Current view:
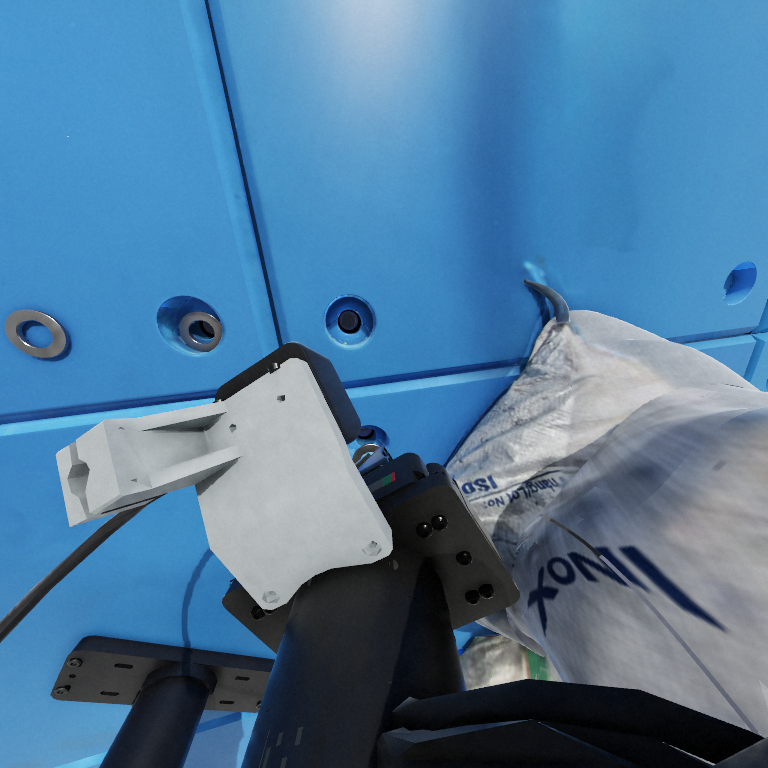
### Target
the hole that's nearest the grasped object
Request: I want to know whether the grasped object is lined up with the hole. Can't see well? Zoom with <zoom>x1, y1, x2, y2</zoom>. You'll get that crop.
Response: <zoom>290, 400, 390, 500</zoom>
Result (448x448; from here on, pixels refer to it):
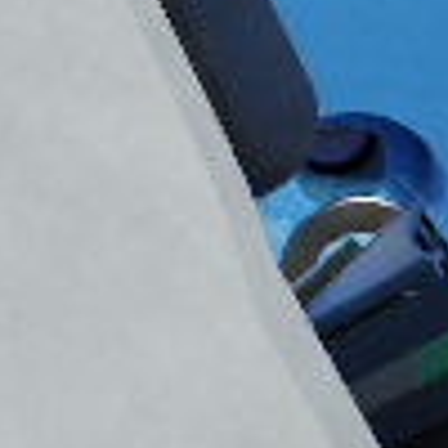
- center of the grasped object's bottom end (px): x=360, y=272
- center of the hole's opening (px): x=348, y=203
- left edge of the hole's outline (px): x=248, y=224
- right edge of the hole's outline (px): x=445, y=181
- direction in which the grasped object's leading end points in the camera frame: [-0.09, -0.11, 0.99]
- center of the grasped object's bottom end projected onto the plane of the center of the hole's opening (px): x=348, y=210
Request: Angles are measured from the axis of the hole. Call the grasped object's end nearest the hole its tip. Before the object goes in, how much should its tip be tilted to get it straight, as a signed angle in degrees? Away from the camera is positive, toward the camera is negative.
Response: -10°
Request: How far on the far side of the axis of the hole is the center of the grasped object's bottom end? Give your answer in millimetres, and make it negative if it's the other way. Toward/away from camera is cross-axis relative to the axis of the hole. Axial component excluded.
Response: +1.7
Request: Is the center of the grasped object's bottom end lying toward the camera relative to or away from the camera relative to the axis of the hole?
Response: away
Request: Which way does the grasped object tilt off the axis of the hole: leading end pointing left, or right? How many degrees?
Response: right, 3°
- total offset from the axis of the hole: 1.7 mm
